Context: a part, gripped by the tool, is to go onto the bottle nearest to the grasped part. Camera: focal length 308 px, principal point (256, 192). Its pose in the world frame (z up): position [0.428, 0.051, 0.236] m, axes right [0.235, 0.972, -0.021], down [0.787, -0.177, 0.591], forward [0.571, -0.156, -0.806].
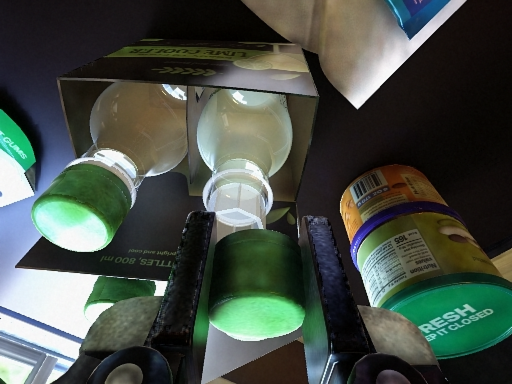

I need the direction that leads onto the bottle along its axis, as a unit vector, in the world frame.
[0.00, 0.00, -1.00]
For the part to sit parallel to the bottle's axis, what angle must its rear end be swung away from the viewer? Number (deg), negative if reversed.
-6
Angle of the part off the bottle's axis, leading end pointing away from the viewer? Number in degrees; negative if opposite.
-6
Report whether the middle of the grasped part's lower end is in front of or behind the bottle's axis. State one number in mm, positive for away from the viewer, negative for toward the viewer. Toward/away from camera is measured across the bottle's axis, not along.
-4.2
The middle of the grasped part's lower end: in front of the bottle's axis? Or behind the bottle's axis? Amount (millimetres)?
In front, 4.2 mm
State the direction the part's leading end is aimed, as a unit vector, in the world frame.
[-0.10, 0.02, -0.99]
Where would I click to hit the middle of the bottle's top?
(234, 231)
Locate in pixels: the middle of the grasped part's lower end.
(257, 258)
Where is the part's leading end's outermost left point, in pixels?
(211, 255)
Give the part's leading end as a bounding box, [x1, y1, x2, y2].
[211, 228, 302, 282]
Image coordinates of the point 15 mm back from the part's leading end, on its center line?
(256, 308)
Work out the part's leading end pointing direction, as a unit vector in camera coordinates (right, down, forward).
[0.02, -0.67, 0.74]
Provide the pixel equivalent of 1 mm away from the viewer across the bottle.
2.2
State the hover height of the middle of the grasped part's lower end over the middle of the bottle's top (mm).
14.4 mm
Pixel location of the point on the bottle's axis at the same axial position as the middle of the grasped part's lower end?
(230, 266)
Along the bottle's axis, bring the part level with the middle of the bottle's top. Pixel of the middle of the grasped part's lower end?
(258, 223)
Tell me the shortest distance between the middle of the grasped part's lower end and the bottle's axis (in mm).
8.7 mm
